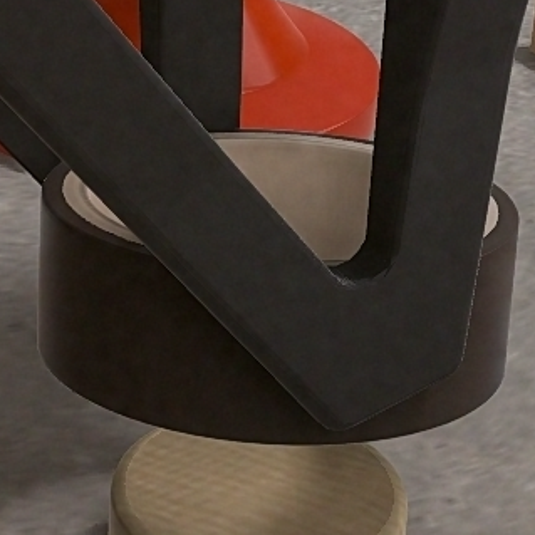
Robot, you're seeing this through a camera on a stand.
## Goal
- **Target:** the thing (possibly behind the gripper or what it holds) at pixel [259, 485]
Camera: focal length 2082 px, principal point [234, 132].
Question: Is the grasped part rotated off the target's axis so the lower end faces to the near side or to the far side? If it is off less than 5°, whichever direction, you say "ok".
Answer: near side
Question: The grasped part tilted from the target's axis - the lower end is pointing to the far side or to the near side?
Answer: near side
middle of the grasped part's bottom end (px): [270, 348]
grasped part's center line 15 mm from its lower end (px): [279, 212]
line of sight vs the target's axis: 56°
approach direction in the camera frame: [-0.05, 0.91, 0.42]
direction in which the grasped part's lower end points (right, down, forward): [-0.05, 0.96, 0.28]
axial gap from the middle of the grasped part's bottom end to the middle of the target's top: 1.70 cm
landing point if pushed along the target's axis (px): [261, 483]
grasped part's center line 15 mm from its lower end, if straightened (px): [279, 221]
